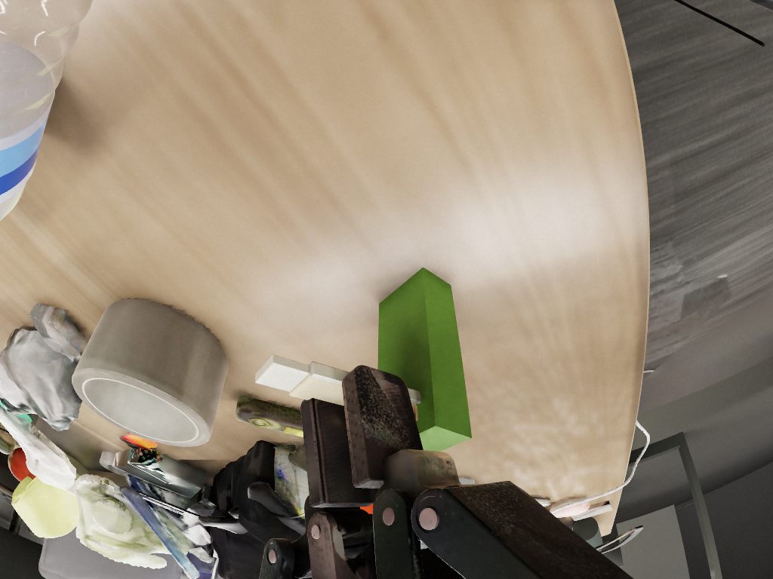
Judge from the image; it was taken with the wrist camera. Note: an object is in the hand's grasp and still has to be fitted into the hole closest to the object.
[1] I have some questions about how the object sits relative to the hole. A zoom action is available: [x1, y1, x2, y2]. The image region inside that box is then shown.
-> [250, 280, 490, 520]
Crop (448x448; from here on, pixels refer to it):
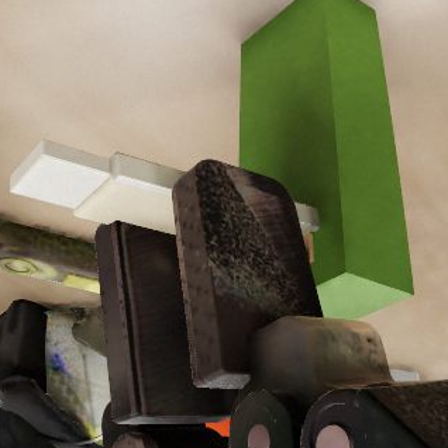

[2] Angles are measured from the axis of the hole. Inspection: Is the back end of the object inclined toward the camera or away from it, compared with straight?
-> The back end is inclined 5° toward the camera.

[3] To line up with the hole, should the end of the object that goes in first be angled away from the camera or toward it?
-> toward

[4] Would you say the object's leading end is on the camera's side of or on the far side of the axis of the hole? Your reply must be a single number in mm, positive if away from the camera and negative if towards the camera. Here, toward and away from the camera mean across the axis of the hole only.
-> -1

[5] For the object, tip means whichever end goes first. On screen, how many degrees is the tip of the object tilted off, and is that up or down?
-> 7°, up

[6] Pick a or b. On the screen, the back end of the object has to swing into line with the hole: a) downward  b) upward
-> b

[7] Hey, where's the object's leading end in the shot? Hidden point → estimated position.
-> [292, 234]

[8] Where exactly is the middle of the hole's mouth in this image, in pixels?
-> [280, 262]

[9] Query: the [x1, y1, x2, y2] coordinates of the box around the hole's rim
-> [253, 236, 309, 284]

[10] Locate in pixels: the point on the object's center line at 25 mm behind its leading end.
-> [186, 210]

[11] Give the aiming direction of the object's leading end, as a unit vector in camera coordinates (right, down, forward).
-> [0.76, 0.34, 0.56]

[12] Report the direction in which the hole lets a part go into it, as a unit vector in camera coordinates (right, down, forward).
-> [0.77, 0.45, 0.45]

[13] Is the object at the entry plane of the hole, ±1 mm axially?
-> yes

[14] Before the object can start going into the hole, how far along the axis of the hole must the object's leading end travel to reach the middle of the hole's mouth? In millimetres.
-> 0 mm

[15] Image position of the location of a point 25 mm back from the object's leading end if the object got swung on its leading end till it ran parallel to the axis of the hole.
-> [185, 192]

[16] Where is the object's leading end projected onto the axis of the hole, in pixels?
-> [279, 261]

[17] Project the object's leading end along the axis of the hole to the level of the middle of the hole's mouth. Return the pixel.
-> [293, 235]

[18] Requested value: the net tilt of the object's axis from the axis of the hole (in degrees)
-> 8
